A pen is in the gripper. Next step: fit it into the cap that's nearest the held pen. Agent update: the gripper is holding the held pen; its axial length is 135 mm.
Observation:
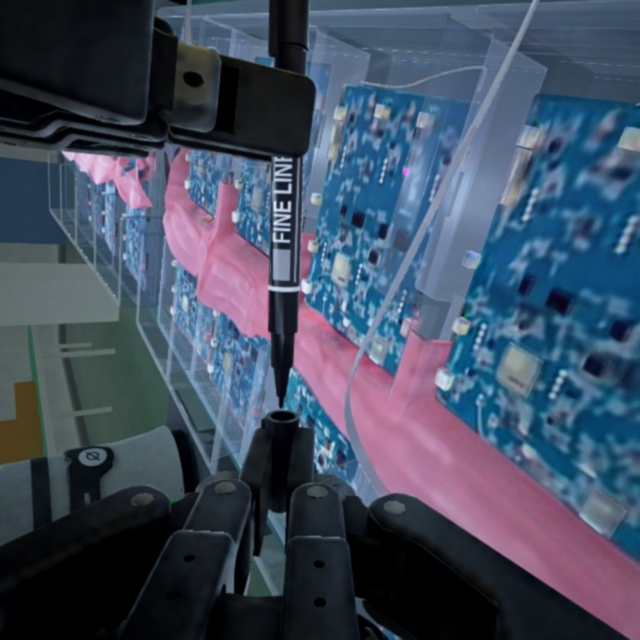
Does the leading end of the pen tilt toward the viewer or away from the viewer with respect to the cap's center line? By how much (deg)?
0°

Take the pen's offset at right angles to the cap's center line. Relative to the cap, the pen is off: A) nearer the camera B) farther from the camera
B

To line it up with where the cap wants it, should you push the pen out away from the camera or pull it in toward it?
Pull in
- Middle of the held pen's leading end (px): (280, 408)
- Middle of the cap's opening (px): (283, 416)
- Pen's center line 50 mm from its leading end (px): (285, 257)
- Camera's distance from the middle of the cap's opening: 16.0 cm
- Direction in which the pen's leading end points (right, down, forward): [-0.04, 0.98, 0.21]
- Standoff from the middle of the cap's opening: 0.8 mm
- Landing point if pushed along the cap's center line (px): (280, 410)
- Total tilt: 0°
